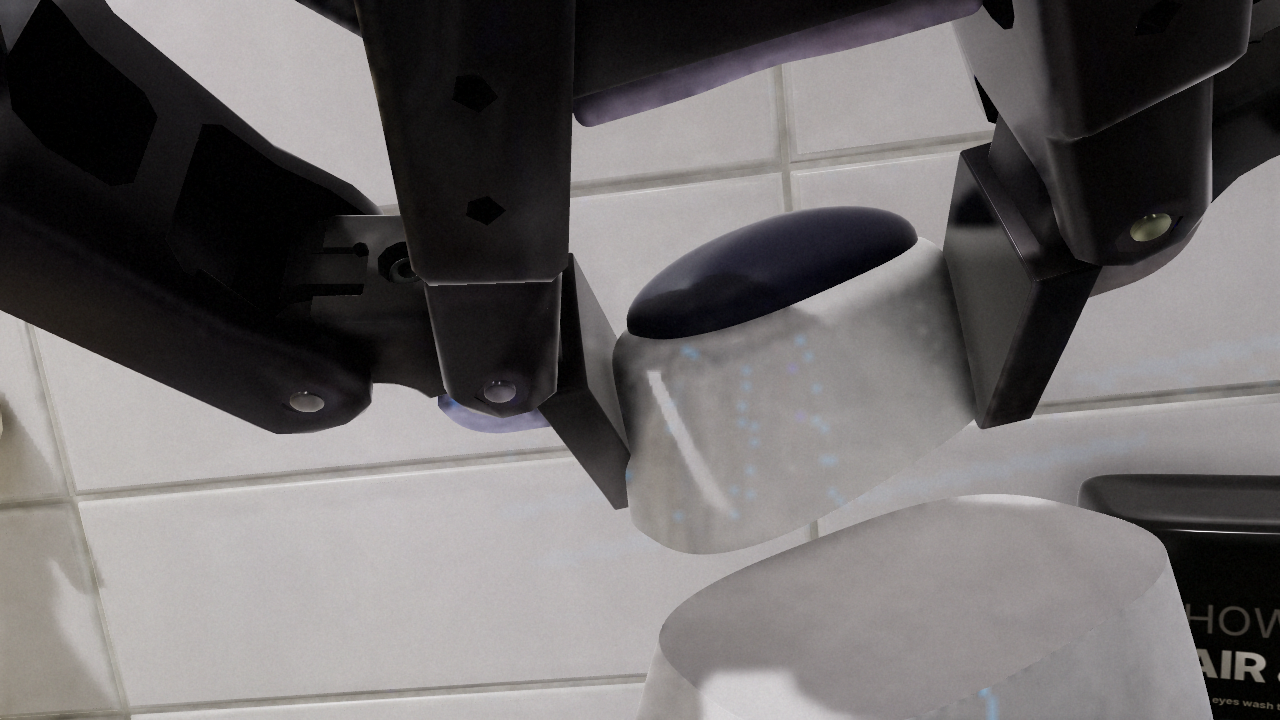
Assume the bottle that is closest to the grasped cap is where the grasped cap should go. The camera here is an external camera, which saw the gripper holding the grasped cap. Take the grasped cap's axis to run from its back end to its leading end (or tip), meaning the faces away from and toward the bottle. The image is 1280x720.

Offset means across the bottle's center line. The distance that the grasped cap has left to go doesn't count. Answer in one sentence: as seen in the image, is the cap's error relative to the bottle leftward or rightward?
Its error is leftward.

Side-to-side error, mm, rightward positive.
-12 mm

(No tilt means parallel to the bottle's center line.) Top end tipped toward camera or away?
toward

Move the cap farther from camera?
No

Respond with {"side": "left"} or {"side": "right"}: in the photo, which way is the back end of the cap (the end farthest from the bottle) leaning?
{"side": "left"}

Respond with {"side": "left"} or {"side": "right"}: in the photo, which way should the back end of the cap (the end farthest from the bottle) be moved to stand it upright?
{"side": "right"}
